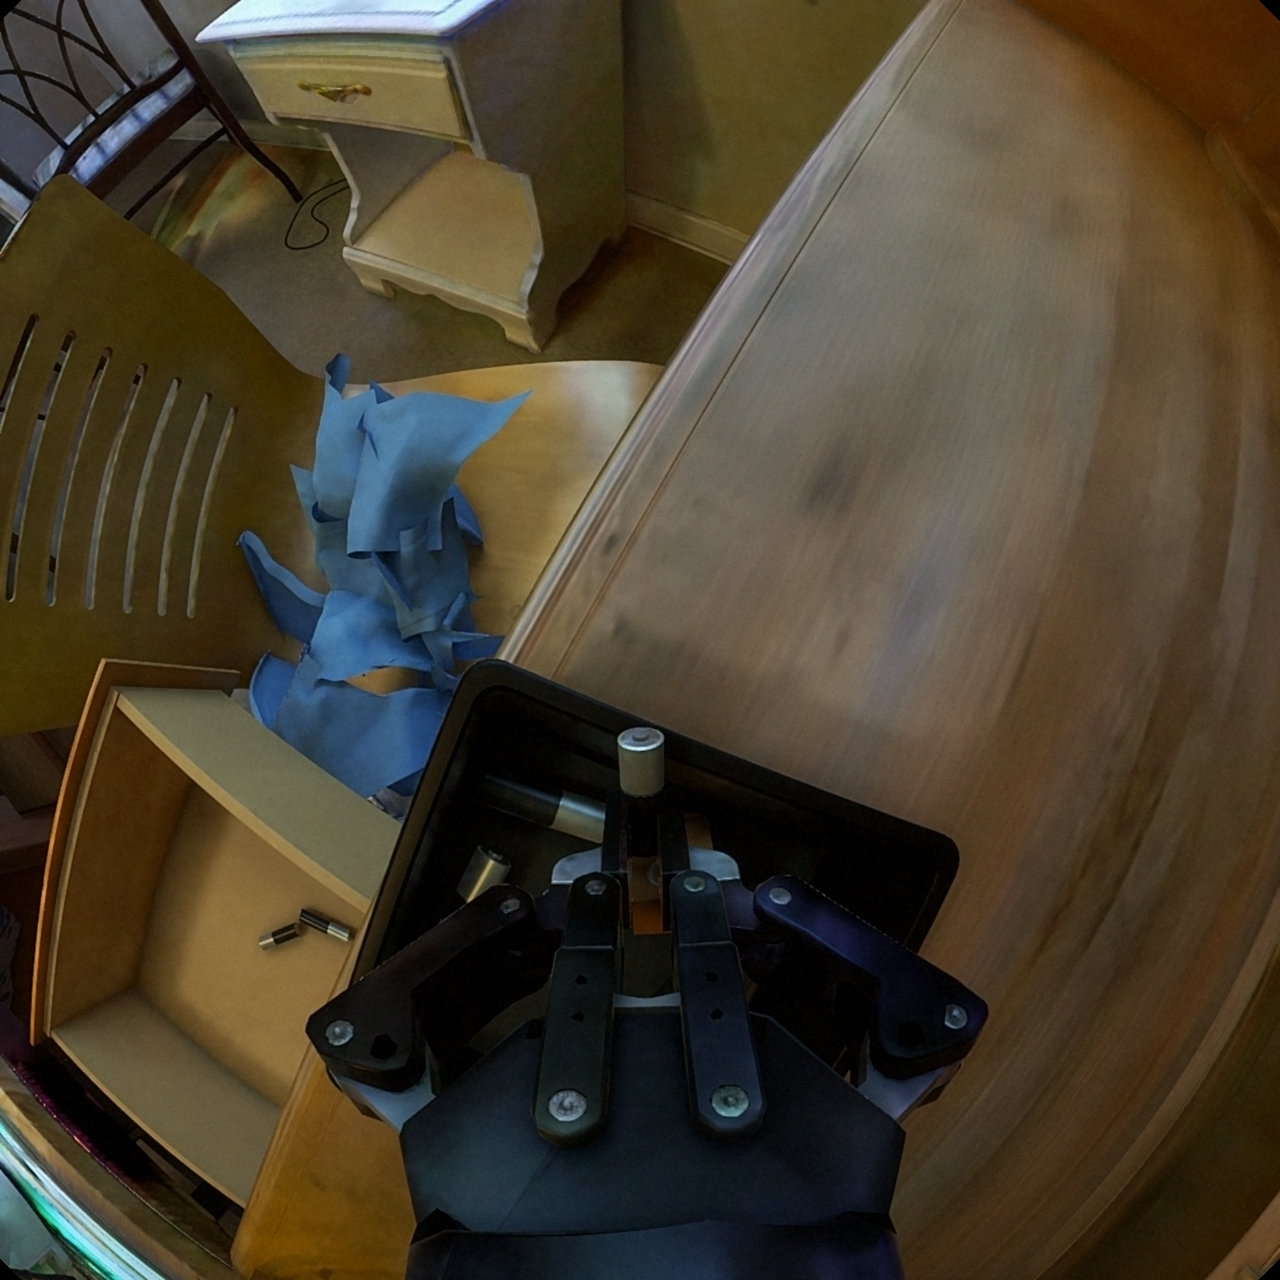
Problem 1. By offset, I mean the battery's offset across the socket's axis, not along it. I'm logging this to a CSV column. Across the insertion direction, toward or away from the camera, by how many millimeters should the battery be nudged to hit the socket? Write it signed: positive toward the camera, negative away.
2.3

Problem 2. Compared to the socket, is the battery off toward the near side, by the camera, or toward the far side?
Toward the far side, 2.3 mm.

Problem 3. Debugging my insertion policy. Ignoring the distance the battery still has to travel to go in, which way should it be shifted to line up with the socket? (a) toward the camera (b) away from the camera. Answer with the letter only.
a

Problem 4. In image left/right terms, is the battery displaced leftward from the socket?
Yes

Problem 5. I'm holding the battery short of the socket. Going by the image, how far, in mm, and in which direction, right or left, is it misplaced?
8.4 mm, left

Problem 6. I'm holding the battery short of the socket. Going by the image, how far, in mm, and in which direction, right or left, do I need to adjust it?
8.4 mm, right
